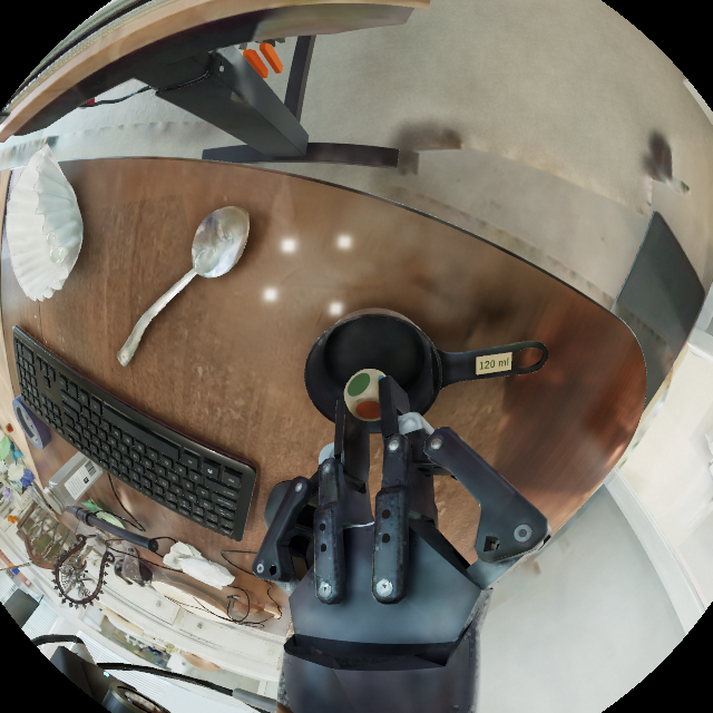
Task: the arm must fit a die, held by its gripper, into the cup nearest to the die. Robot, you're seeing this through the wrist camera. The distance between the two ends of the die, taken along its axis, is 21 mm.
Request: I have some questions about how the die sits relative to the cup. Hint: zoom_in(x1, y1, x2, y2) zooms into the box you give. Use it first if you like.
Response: zoom_in(260, 260, 500, 500)
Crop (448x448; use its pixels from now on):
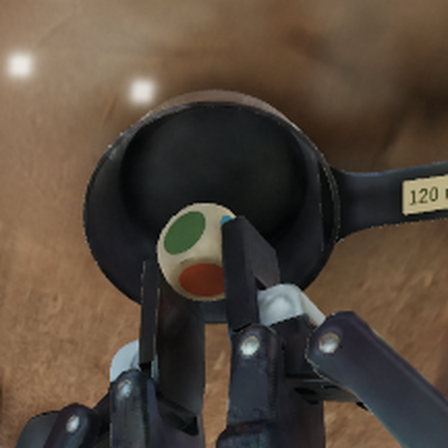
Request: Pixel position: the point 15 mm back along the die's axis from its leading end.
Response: (205, 263)
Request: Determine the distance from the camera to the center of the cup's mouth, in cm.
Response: 18.2 cm
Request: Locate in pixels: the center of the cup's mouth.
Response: (210, 223)
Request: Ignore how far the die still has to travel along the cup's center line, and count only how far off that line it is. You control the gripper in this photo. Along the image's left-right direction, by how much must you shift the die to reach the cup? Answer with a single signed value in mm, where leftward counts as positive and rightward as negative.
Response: -1.6 mm
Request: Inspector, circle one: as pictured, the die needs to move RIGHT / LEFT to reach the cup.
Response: Right
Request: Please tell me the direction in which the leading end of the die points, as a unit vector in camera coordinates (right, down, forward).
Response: [0.04, -0.65, 0.75]
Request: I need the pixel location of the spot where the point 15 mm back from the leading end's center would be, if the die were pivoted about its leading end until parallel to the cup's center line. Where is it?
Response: (203, 250)
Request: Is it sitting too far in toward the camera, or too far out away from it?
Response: Too far in toward the camera
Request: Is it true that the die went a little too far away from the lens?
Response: No
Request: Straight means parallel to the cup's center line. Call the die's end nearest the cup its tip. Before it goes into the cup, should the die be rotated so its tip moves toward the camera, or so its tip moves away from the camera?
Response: It should be rotated so its tip moves away from the camera.
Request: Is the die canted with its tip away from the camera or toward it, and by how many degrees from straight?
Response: Tip toward the camera, 18°
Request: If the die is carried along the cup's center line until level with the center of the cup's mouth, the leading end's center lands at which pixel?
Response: (206, 212)
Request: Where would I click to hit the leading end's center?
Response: (205, 226)
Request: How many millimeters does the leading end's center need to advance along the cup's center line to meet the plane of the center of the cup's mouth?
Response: 10.3 mm
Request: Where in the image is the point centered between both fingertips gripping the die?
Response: (210, 254)
